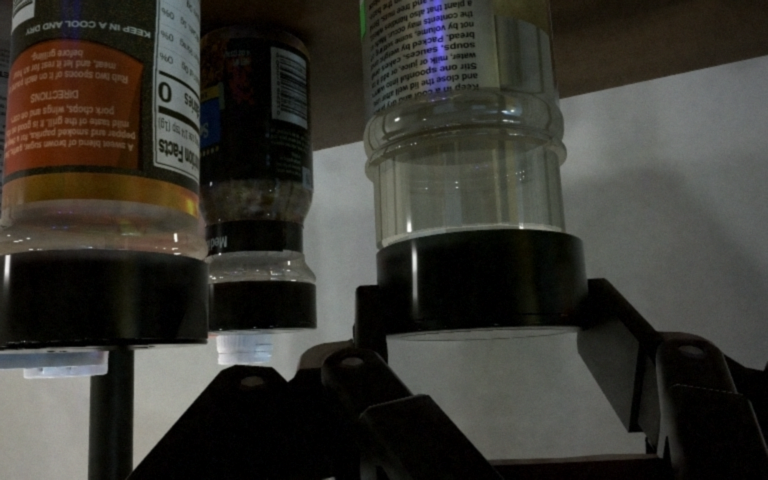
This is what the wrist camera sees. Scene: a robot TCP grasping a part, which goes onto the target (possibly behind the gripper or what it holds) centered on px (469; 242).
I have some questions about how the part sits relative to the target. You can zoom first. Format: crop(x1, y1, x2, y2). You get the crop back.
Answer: crop(230, 80, 630, 480)
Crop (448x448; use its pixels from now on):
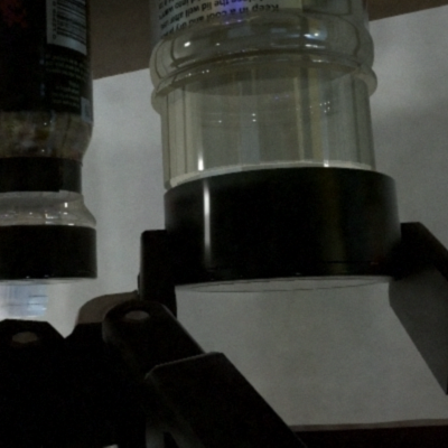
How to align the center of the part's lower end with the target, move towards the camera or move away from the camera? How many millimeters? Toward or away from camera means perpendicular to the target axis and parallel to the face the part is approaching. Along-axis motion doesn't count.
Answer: 2.2 mm away
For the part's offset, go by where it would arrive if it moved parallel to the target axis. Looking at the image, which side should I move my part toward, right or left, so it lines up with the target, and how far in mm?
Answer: Left, 1.9 mm
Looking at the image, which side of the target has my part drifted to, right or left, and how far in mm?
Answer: Right, 1.9 mm
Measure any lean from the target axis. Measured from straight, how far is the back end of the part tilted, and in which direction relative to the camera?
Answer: 2°, toward the camera
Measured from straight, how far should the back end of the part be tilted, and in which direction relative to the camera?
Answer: 2°, away from the camera
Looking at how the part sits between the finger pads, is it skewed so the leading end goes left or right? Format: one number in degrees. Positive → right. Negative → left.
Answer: 0
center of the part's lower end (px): (277, 191)
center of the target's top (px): (268, 181)
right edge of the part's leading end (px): (394, 184)
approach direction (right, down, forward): [-0.05, -0.98, 0.18]
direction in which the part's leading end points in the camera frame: [-0.03, -0.98, 0.21]
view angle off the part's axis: 80 degrees
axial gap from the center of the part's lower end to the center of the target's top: 3.0 mm
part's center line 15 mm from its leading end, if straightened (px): (281, 255)
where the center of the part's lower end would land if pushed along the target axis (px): (276, 179)
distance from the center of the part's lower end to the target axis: 2.9 mm
